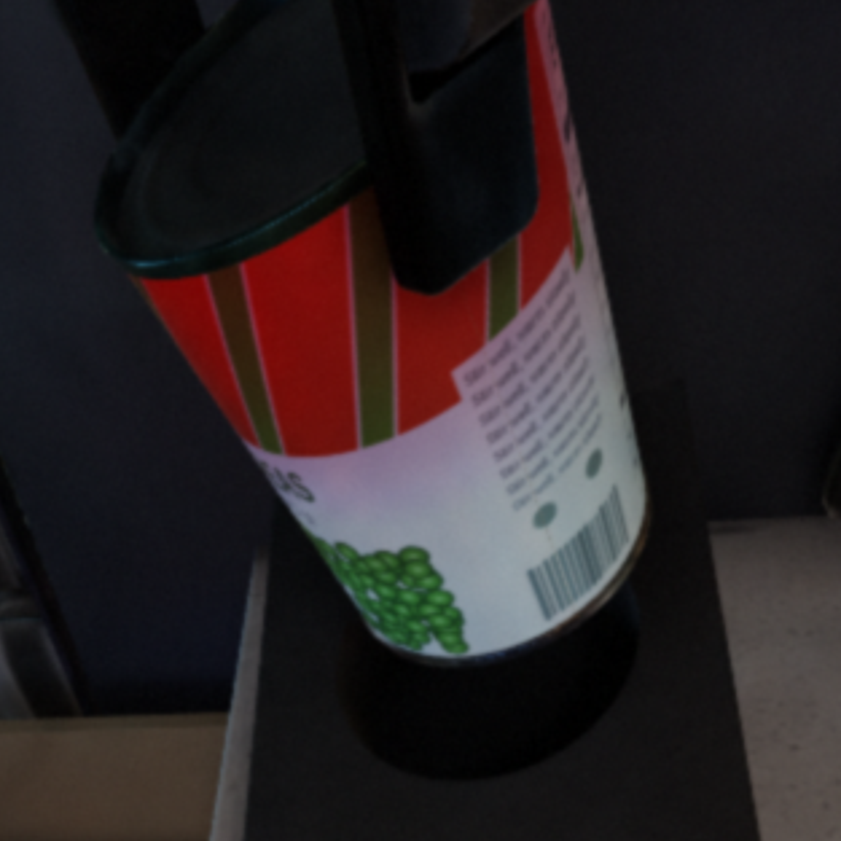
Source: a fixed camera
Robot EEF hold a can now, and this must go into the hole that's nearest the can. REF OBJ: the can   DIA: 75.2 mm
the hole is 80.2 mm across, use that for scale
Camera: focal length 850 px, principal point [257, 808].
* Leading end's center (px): [490, 540]
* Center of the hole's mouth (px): [475, 644]
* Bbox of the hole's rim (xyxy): [335, 521, 639, 780]
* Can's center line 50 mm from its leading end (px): [424, 388]
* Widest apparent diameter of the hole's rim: 316 px
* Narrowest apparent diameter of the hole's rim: 244 px
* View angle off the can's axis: 43°
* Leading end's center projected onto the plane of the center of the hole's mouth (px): [504, 582]

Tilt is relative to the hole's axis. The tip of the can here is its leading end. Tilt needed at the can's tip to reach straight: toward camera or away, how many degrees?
Away, 2°

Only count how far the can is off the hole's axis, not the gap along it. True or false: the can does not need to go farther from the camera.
True

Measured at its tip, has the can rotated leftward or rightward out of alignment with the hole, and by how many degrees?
Rightward, 4°

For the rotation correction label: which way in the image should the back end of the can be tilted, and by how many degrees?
Right, 4°
